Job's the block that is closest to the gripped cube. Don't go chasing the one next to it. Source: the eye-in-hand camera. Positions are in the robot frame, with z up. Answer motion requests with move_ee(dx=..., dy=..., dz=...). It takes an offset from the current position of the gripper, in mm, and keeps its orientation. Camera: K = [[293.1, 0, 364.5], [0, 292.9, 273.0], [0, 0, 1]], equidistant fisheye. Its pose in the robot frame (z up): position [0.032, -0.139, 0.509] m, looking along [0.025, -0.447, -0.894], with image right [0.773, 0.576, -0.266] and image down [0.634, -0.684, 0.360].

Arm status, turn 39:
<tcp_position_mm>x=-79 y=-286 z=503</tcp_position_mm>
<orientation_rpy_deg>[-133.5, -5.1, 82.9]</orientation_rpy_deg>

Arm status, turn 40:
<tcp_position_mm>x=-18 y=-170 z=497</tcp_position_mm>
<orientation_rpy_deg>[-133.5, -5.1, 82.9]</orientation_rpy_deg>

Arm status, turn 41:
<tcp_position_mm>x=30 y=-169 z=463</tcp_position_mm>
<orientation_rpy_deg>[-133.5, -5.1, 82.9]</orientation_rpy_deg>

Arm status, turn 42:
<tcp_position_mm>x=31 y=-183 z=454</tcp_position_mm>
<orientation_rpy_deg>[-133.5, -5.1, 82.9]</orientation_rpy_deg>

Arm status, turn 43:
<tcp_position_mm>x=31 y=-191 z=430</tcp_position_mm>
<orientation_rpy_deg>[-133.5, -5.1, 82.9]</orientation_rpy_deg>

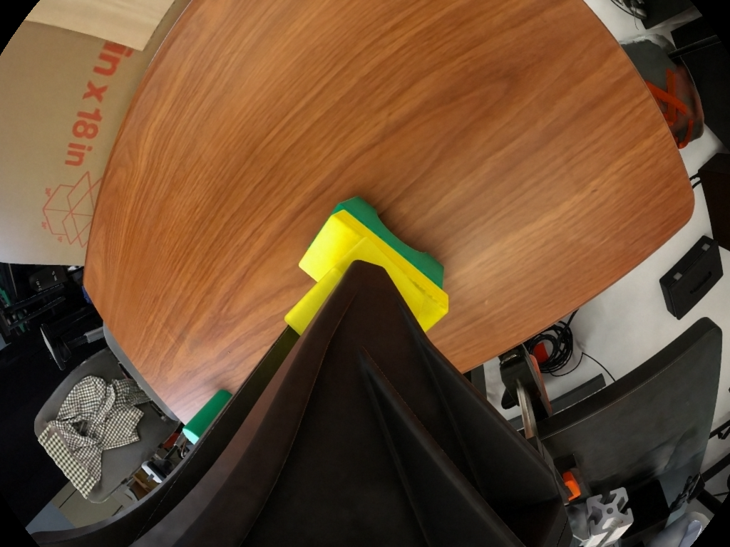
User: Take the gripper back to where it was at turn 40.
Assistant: move_ee(dx=-49, dy=21, dz=67)
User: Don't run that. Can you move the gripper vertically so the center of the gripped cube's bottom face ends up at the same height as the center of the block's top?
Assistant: move_ee(dx=0, dy=0, dz=-8)
